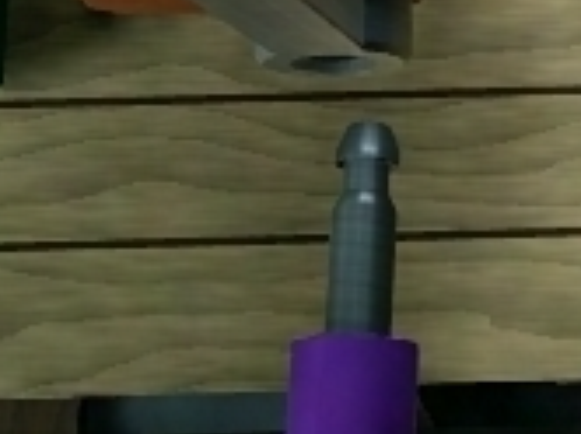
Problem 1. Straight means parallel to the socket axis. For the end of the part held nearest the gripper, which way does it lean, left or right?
left

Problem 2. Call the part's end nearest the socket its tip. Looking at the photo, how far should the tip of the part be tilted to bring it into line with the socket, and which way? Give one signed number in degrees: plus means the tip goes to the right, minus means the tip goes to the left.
-3°

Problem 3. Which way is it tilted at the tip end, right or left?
right

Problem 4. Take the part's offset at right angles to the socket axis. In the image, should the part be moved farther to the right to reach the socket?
No

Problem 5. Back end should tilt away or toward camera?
away

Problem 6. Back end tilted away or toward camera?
toward

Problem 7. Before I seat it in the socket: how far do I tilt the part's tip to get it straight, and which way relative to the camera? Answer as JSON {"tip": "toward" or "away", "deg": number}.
{"tip": "toward", "deg": 6}
